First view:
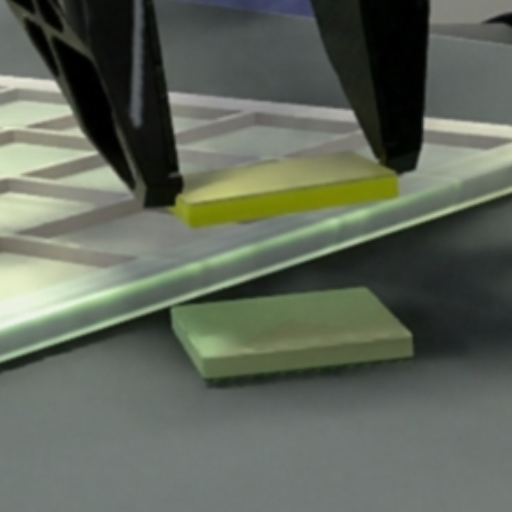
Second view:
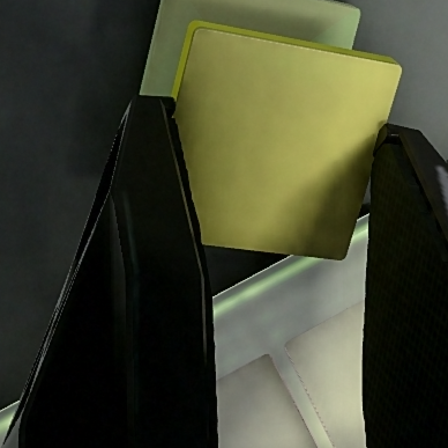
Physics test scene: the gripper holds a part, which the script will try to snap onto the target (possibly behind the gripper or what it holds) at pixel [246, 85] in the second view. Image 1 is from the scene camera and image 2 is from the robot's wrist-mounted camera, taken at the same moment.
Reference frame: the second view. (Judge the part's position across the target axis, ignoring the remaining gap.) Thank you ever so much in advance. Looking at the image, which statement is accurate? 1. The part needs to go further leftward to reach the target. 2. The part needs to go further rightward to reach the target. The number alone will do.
2
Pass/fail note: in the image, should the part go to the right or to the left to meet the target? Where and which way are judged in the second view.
To the right
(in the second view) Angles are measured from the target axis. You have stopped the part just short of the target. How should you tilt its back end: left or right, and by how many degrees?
Left, 2°
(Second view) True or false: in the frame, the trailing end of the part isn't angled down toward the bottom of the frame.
False
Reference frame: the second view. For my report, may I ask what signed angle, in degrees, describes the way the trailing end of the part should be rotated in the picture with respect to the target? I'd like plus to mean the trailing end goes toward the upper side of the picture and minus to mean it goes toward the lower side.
+5°
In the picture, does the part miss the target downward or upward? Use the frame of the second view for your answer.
It misses downward in the picture.
